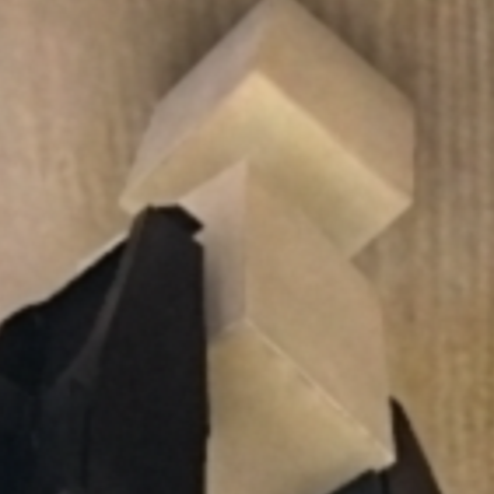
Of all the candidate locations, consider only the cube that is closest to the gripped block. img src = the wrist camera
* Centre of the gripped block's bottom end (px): (228, 275)
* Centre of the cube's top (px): (264, 204)
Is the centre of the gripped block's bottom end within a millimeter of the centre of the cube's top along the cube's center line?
No
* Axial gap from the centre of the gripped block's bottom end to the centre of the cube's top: 12 mm
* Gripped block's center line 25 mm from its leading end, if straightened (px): (201, 400)
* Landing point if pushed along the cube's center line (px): (239, 225)
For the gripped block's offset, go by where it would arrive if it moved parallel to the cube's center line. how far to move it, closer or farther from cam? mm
closer, 4 mm
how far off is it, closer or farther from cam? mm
farther, 4 mm
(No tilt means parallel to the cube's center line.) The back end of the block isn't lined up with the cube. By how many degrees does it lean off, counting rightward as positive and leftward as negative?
+7.7°
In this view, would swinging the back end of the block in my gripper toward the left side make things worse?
No
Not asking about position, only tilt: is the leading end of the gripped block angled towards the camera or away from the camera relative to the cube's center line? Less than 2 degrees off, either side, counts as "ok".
Towards
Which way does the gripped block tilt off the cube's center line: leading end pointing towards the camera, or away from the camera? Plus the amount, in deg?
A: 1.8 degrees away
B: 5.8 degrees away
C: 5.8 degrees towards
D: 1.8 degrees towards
C
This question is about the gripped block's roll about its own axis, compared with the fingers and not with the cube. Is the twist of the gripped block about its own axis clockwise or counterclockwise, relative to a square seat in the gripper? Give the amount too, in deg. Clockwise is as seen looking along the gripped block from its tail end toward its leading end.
Clockwise, 4.9 degrees
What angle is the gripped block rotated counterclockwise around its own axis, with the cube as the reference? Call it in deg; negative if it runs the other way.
-11.1
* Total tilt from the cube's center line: 9.7 degrees
